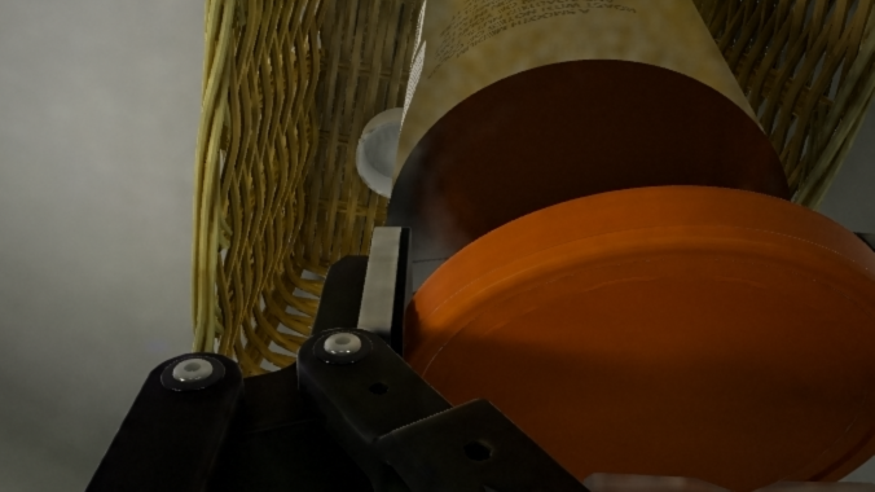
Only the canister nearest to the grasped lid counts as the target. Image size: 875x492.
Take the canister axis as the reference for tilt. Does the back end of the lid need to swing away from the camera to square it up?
No

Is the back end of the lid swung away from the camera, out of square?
Yes

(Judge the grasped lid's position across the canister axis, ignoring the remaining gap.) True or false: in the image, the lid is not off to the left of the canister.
True

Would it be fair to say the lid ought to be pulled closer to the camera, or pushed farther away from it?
pulled
